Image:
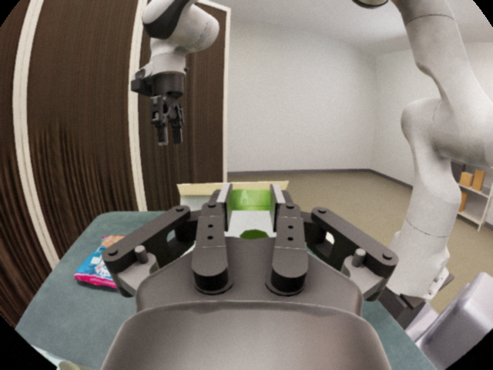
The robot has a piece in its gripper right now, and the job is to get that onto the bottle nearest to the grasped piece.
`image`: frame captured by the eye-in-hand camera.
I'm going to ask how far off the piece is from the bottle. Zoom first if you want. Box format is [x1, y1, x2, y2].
[210, 180, 310, 280]
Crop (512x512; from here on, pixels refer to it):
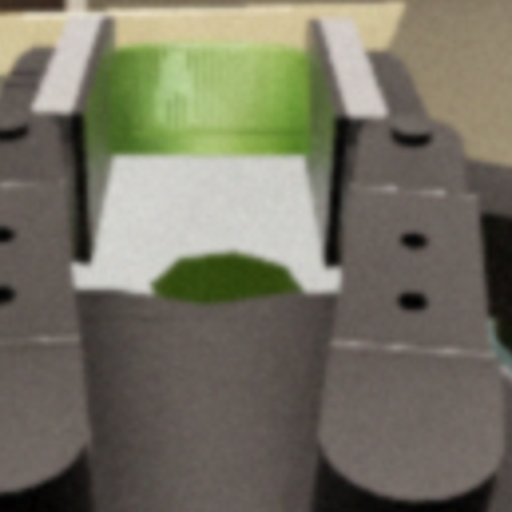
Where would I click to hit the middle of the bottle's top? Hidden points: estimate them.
[228, 290]
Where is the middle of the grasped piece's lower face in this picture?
[209, 155]
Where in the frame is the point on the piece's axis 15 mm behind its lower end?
[209, 55]
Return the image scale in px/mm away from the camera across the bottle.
3.4
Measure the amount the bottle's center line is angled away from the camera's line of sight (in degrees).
57°
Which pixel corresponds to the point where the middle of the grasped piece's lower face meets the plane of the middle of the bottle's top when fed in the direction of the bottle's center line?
[204, 289]
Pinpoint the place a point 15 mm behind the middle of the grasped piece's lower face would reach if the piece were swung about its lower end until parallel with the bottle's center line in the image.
[212, 60]
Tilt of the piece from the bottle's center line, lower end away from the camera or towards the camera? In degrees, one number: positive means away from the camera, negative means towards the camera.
-25
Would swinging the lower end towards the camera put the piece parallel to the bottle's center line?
no
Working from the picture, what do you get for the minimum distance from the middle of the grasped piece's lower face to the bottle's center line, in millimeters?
3.8 mm
